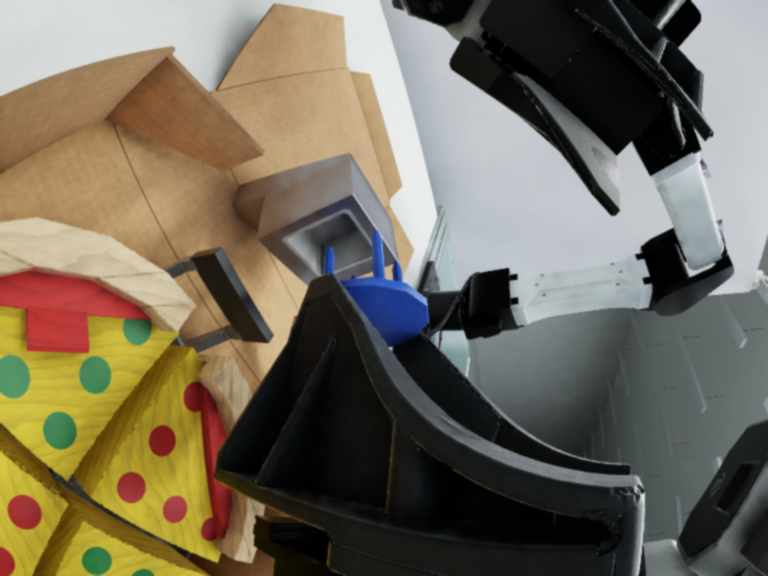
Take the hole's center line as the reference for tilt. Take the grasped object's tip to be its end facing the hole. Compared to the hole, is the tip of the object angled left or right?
Right.

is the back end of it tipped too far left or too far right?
left

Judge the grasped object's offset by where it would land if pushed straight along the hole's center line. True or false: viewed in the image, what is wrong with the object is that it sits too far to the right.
True

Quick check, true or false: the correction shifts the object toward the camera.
True

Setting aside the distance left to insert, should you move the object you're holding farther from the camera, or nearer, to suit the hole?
Nearer

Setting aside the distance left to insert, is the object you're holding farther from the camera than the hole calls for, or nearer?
Farther
